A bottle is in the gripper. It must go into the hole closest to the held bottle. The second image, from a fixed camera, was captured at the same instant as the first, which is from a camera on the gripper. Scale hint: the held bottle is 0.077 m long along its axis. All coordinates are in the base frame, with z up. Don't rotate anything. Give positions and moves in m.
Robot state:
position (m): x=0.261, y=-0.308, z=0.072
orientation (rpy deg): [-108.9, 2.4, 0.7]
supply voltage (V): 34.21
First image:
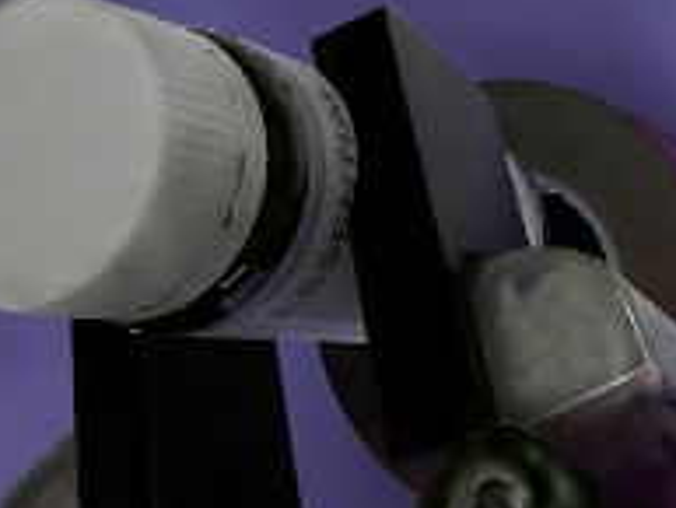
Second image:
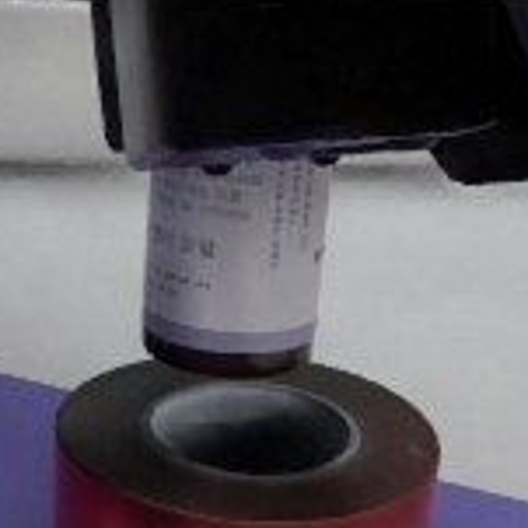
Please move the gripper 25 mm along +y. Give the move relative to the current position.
x=0.000, y=0.025, z=0.000
